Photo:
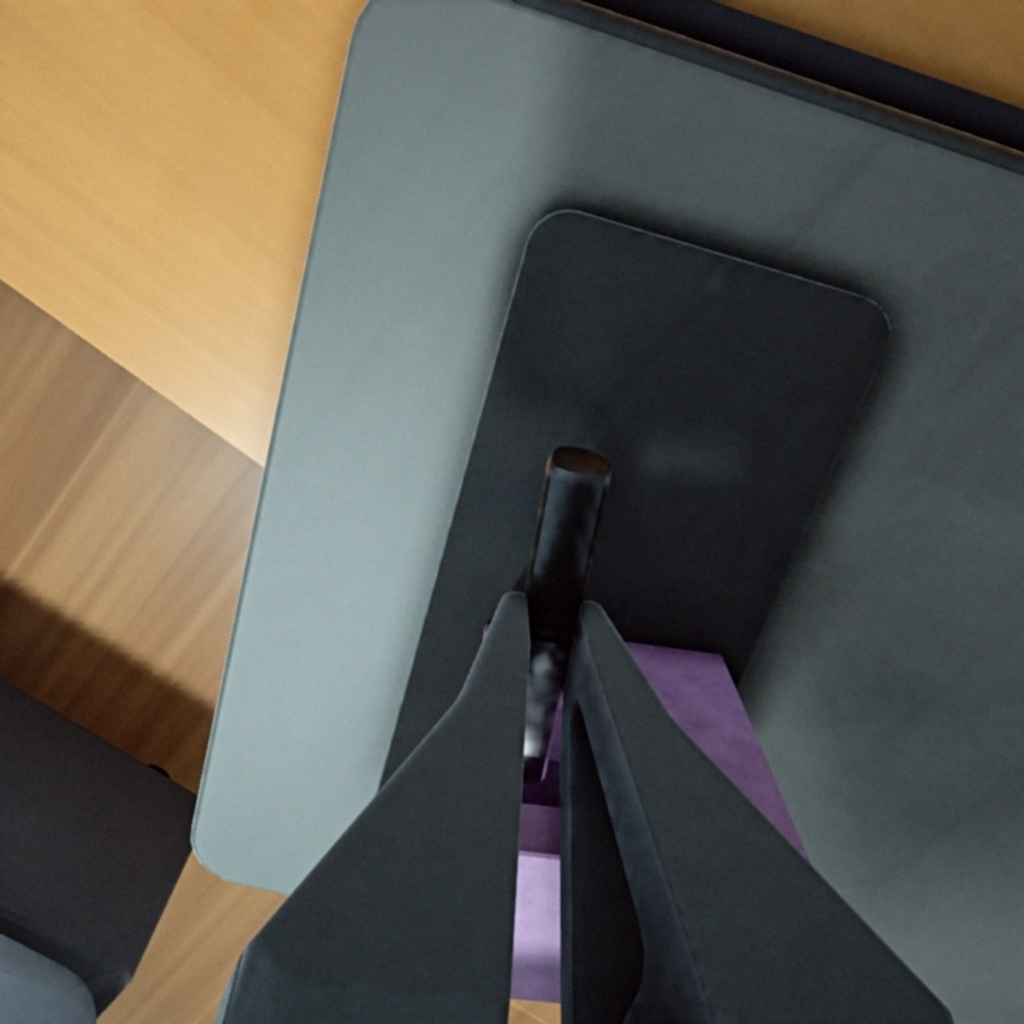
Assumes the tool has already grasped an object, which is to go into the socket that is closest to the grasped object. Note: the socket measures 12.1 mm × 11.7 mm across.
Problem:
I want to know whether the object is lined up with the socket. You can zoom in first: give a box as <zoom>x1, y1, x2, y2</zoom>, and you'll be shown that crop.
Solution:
<zoom>360, 590, 680, 910</zoom>
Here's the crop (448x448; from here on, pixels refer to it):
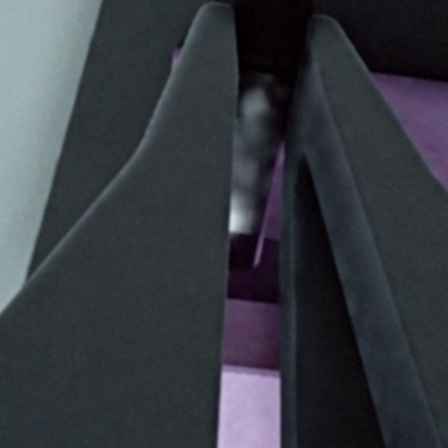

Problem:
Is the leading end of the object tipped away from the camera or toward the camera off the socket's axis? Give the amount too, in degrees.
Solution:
8.7° away

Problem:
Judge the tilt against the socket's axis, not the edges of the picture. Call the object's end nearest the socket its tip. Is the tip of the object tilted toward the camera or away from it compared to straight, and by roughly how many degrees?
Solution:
Away from the camera, 8.7°

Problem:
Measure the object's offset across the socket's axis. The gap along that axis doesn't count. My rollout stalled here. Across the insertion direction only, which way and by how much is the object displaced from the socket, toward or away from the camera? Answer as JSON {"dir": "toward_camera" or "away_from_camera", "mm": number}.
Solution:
{"dir": "away_from_camera", "mm": 2}

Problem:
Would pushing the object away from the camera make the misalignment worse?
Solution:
Yes

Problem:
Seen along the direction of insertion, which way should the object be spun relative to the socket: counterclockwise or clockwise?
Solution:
It should be spun counterclockwise.

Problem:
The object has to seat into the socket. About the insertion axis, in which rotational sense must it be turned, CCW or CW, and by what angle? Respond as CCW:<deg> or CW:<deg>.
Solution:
CCW:6.1

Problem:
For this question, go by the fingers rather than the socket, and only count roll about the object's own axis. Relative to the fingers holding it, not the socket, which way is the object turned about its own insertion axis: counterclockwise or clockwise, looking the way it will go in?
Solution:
Clockwise

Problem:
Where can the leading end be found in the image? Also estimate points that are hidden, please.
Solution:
(225, 245)

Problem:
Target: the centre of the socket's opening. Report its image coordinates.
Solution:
(250, 267)

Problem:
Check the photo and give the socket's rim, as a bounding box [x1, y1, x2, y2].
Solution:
[203, 233, 298, 304]

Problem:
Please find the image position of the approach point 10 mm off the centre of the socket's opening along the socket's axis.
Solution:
(263, 201)

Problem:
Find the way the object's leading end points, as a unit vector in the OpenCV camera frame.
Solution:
[-0.13, 0.85, 0.51]

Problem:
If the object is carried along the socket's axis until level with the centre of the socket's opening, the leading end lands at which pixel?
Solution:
(223, 253)

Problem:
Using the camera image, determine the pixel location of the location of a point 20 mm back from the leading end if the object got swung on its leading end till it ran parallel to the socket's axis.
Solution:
(250, 110)

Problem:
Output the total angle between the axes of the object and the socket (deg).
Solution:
8.7
